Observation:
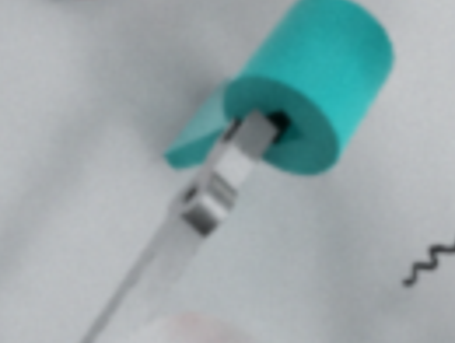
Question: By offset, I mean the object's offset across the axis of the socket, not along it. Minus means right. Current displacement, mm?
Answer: 6.4 mm
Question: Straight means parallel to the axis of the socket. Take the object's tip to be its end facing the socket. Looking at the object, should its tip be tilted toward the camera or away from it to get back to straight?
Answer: away
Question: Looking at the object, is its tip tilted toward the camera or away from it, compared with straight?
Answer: toward
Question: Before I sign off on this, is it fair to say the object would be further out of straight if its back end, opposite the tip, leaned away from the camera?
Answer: Yes
